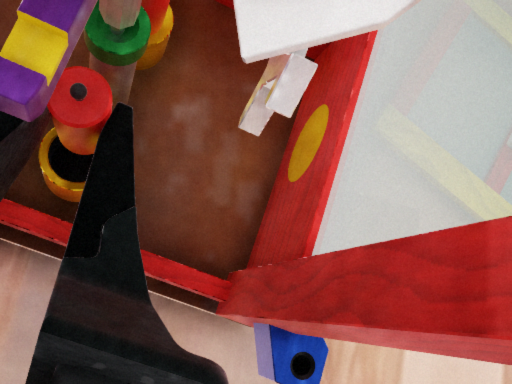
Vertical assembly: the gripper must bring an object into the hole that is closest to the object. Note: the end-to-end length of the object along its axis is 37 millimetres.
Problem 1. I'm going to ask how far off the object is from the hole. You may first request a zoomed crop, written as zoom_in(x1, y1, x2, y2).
zoom_in(0, 40, 170, 210)
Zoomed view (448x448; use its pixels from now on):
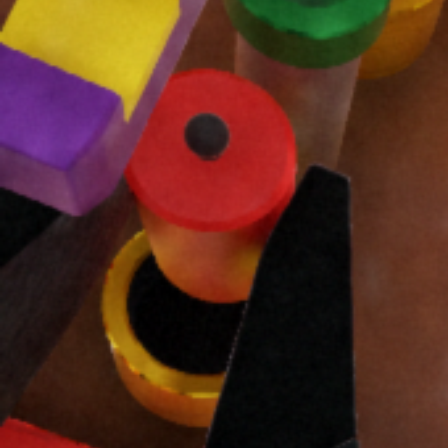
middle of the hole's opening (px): [203, 303]
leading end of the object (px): [222, 238]
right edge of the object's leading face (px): [292, 239]
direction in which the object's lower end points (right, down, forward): [-0.27, 0.12, 0.95]
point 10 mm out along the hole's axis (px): [202, 277]

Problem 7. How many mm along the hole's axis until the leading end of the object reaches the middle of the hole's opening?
Unclear from nearly end-on: roughly 0 to 15 mm. A look from the side would settle it.
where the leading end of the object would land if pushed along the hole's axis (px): [222, 247]
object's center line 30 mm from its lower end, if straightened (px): [224, 131]

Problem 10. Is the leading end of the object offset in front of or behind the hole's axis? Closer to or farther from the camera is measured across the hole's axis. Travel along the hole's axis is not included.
behind

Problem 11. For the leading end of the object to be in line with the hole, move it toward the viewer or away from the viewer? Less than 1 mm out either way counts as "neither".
toward

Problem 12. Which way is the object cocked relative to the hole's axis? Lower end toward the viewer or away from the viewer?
away

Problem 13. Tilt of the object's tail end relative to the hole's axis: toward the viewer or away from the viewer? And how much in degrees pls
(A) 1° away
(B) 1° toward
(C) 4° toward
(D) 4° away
C

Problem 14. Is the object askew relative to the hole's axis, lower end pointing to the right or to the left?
right

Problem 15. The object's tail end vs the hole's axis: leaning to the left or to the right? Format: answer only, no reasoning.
left
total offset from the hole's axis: 7 mm
